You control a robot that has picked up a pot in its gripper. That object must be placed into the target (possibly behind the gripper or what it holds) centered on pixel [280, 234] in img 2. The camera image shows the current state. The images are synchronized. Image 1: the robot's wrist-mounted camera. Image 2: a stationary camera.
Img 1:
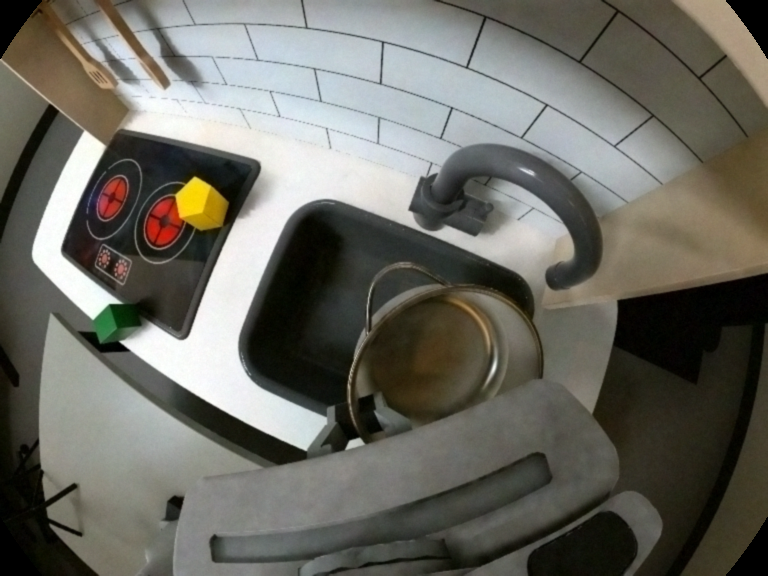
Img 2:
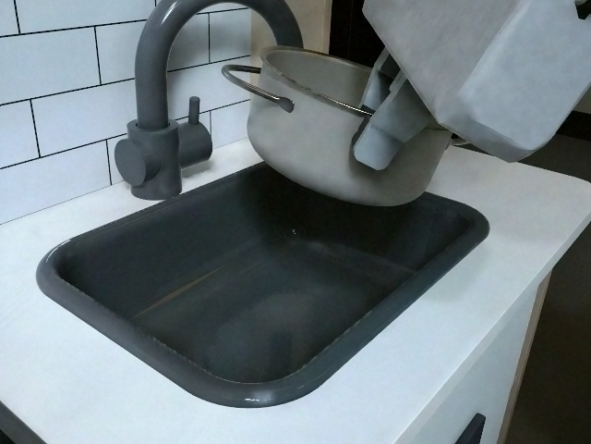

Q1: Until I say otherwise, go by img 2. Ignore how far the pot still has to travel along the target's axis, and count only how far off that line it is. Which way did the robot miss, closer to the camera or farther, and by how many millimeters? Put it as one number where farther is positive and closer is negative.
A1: +19.8 mm
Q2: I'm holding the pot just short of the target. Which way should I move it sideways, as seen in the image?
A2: Left.
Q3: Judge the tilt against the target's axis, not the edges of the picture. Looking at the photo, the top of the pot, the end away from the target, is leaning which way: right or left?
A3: right
